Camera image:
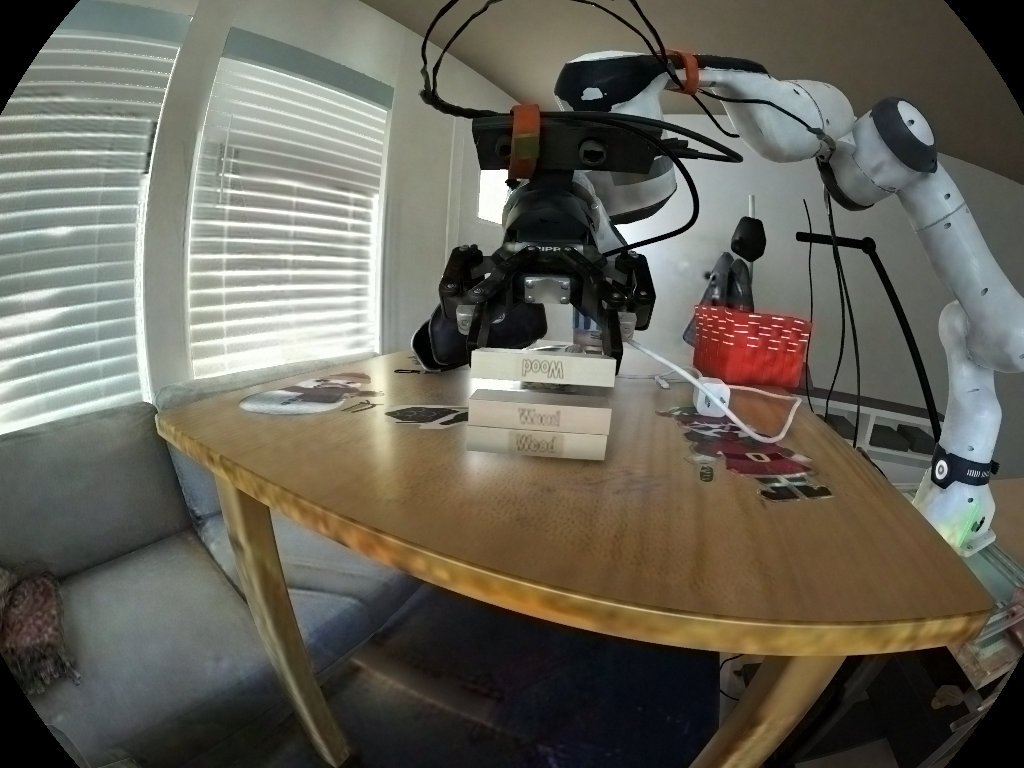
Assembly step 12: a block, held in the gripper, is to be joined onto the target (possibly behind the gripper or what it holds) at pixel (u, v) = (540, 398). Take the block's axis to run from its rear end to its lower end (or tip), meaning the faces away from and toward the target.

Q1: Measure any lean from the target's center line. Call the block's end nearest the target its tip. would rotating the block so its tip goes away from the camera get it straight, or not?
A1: yes
